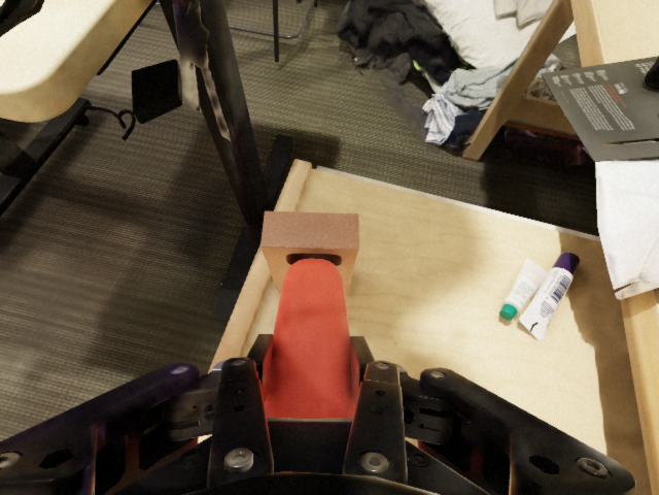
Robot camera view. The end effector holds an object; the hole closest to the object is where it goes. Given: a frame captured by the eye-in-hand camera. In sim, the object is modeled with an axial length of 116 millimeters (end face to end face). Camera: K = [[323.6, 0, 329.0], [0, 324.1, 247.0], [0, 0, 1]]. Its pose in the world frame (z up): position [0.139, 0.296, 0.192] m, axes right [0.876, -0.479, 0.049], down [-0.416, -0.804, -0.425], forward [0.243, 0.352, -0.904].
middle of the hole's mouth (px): [314, 260]
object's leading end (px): [314, 263]
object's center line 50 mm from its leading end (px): [311, 345]
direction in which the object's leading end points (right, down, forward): [0.00, -0.79, 0.61]
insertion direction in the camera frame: [0.02, -0.90, 0.43]
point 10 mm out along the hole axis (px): [313, 275]
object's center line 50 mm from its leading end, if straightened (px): [310, 350]
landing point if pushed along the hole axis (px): [314, 254]
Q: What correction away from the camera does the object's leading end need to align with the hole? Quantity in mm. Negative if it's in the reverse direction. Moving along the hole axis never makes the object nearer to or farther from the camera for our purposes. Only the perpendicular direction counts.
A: 9.5
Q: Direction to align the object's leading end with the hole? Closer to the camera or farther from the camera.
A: farther
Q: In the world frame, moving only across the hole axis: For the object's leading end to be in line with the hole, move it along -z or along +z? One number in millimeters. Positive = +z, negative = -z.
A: -9.5
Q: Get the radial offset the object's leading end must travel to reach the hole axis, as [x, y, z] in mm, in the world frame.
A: [-0.1, 0.0, -9.5]
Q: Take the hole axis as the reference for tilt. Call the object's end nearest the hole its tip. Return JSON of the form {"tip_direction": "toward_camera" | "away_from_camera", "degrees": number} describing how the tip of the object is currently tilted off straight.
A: {"tip_direction": "away_from_camera", "degrees": 13}
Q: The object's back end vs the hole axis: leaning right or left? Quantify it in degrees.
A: 0°
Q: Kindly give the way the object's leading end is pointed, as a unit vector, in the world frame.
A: [0.47, 0.85, -0.22]
